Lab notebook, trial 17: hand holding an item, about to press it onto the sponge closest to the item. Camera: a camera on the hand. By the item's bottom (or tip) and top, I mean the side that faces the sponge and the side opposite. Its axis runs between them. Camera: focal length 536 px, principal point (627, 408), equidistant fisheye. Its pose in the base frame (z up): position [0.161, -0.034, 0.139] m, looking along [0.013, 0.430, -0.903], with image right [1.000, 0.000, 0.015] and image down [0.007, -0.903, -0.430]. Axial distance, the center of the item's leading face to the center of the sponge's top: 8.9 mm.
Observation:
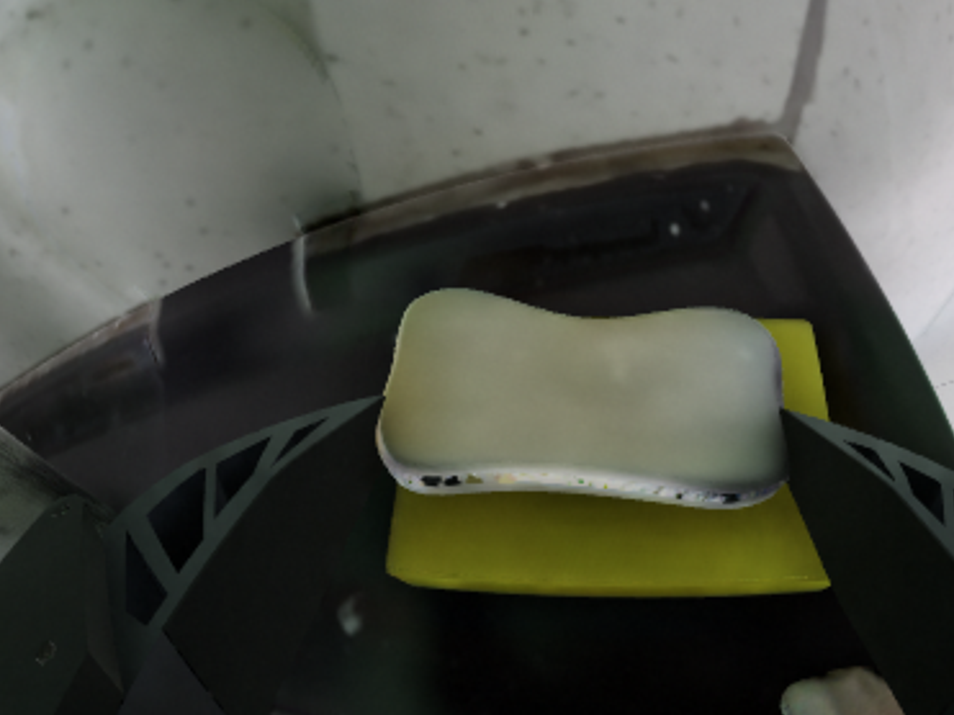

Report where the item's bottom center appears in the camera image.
(590, 410)

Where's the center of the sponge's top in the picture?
(617, 437)

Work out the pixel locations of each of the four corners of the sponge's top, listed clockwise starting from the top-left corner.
(426, 315), (812, 317), (852, 580), (382, 577)

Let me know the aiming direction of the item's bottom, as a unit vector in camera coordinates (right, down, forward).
[-0.11, 0.50, 0.86]

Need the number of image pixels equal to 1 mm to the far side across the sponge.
3.9

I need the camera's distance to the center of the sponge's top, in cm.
12.6 cm

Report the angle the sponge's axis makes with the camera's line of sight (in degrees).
22

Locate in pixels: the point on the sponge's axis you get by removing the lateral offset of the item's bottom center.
(617, 421)

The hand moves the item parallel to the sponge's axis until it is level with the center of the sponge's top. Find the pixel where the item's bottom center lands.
(592, 426)

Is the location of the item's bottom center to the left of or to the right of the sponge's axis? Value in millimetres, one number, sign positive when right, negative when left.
-6

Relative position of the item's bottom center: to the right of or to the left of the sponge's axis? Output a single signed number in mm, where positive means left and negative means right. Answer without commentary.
6

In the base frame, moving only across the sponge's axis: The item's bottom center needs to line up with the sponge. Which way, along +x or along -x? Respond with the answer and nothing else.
+x

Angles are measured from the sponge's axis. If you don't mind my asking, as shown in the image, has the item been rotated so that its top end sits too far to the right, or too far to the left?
Its top end sits 6° too far to the right.

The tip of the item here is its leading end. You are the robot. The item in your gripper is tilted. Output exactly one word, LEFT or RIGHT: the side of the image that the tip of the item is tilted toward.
LEFT

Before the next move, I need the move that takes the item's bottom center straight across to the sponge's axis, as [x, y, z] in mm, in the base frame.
[6.0, -2.7, 0.0]

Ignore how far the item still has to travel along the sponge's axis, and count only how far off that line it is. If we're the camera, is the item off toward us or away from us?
away from us

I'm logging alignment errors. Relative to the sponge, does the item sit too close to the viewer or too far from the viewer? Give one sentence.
It sits too far from the viewer.

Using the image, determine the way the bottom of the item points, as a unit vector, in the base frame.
[-0.10, -0.08, -0.99]

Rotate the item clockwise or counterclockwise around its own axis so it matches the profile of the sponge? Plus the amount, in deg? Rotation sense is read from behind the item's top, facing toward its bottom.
0°

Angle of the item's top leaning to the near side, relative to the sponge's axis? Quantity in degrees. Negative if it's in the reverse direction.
-4

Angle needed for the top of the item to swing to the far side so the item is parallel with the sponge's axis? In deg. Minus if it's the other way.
-4

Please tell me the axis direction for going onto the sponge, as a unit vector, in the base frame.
[0.00, 0.00, -1.00]

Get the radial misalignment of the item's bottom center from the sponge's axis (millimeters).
7
